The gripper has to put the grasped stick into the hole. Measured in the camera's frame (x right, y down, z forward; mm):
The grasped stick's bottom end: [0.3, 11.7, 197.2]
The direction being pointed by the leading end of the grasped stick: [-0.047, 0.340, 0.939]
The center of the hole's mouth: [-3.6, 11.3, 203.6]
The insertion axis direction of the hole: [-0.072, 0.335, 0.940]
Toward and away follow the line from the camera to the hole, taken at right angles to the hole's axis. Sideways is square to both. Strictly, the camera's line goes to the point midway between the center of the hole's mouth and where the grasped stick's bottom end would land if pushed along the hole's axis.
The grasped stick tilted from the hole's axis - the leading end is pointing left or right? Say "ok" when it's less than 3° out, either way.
ok
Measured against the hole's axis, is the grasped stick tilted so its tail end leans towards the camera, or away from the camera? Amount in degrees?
0°
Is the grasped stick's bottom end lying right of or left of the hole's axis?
Right
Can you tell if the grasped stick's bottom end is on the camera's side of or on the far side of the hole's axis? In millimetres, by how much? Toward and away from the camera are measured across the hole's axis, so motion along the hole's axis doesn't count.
Camera's side, 2 mm
